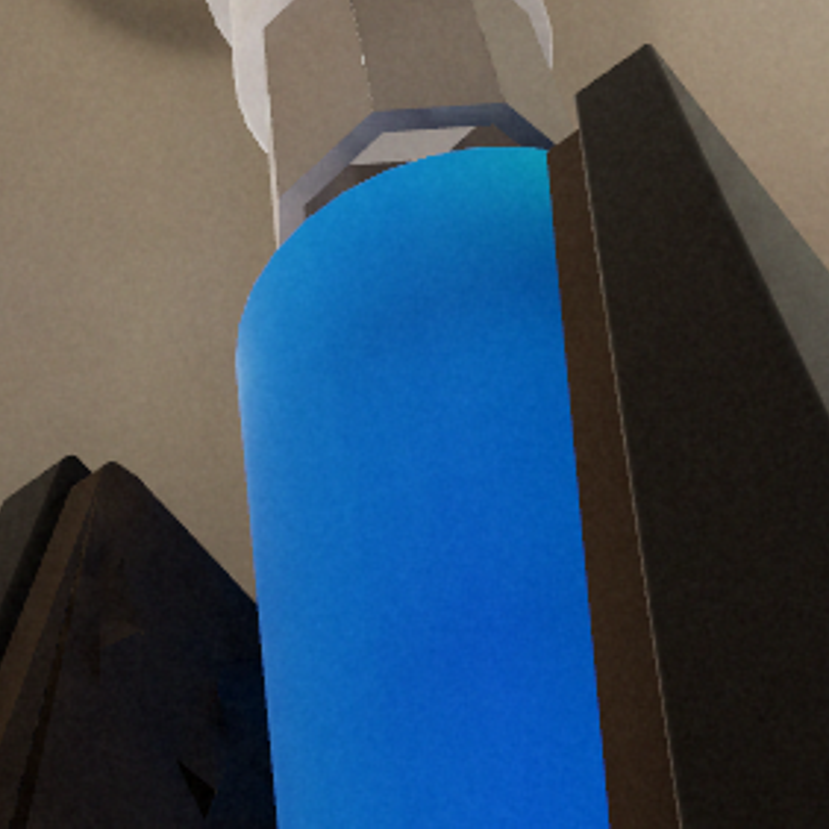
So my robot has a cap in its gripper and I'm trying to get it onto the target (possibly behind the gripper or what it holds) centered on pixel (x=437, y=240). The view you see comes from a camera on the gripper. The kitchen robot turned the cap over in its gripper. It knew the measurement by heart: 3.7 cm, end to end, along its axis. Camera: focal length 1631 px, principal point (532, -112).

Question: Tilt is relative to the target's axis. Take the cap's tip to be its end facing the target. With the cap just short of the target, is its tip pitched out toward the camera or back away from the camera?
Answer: Out toward the camera
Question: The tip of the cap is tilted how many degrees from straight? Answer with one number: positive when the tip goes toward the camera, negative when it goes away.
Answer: +5°
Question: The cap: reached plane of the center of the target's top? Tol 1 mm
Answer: no
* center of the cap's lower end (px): (468, 326)
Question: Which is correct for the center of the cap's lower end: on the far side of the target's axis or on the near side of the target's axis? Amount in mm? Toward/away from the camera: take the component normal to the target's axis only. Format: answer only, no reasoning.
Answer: 0.1 mm to the near side
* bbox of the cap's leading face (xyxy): [234, 143, 686, 488]
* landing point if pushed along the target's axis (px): (446, 236)
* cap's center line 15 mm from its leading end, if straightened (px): (521, 546)
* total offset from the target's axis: 0.5 mm
